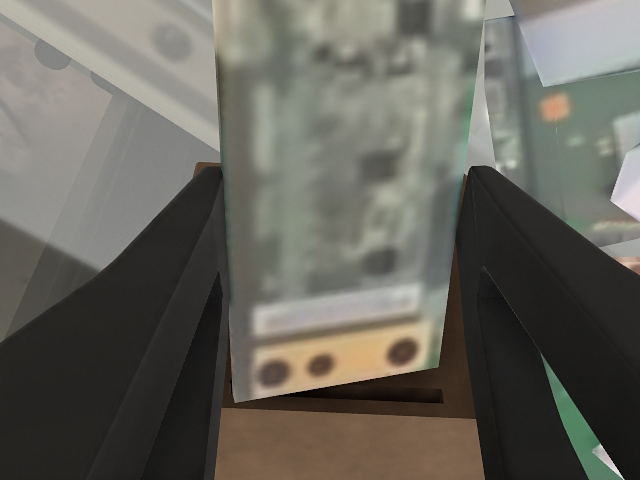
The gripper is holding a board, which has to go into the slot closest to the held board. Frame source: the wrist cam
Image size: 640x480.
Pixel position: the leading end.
(338, 380)

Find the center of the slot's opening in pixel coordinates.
(336, 391)

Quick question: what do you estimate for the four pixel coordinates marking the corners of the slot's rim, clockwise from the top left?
(230, 379), (442, 389), (443, 403), (228, 394)

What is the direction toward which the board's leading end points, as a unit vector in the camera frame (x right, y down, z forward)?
[-0.02, 0.85, 0.52]

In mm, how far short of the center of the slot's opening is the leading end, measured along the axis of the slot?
3 mm

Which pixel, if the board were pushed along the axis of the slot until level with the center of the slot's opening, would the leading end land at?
(337, 391)

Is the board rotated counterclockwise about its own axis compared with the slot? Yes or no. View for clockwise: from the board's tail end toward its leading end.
yes

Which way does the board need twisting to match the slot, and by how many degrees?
Clockwise, 17°

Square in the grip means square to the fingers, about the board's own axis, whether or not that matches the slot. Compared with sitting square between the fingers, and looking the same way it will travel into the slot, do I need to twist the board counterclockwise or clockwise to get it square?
clockwise

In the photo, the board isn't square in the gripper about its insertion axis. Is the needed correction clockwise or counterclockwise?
Clockwise

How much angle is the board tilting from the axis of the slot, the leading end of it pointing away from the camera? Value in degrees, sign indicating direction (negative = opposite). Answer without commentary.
-10

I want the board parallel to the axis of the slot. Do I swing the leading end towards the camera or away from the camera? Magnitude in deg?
away, 10°

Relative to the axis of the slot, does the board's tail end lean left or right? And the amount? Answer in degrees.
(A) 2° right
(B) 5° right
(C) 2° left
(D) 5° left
C

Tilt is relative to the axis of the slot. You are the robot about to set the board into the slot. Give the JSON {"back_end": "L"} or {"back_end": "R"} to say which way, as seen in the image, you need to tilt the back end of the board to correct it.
{"back_end": "R"}
